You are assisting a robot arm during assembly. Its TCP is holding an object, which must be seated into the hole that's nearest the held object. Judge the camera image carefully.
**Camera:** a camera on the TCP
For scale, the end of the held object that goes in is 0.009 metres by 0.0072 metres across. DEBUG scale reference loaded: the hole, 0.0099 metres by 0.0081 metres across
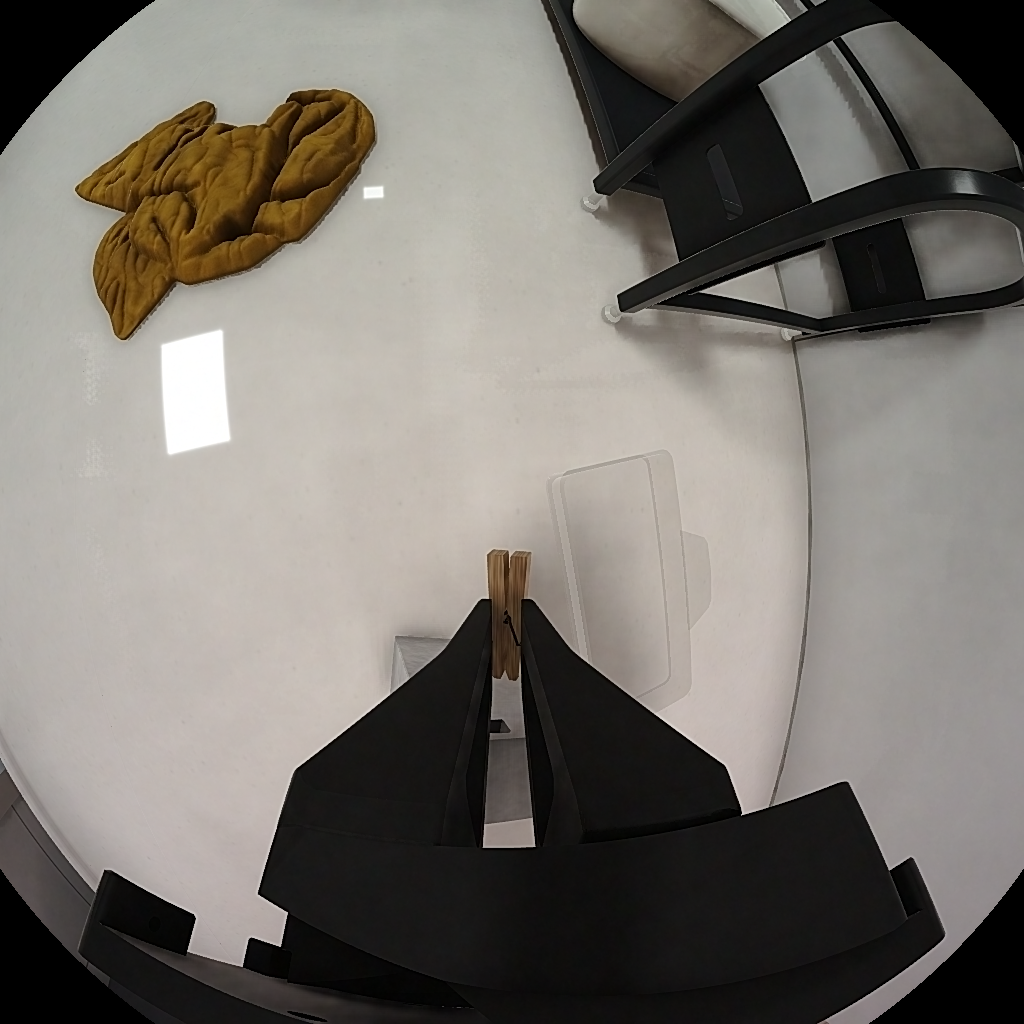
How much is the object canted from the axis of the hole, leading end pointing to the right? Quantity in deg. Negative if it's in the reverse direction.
7
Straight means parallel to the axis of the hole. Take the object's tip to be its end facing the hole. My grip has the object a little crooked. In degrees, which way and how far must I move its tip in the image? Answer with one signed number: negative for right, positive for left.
7°
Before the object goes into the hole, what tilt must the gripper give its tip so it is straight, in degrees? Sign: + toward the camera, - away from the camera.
+7°
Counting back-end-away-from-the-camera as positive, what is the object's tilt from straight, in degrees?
-7 degrees
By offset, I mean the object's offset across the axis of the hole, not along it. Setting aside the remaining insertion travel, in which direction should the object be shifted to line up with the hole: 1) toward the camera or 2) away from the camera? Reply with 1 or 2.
1
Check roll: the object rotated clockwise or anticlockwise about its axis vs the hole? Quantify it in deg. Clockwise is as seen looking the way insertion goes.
Clockwise, 33°
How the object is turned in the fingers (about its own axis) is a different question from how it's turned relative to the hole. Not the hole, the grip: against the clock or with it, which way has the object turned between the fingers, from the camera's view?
with
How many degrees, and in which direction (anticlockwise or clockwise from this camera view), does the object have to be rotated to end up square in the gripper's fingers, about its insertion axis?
13°, anticlockwise
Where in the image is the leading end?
[507, 674]
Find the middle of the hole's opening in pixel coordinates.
[491, 726]
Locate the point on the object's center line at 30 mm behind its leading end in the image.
[509, 576]
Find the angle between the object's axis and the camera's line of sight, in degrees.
60°
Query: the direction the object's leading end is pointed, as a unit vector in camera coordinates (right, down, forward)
[-0.02, 0.99, 0.14]
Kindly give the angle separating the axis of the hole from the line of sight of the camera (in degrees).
60°
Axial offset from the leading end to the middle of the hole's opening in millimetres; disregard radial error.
17.4 mm
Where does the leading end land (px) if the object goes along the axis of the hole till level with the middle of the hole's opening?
[498, 724]
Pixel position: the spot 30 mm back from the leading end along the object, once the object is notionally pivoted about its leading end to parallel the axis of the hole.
[523, 575]
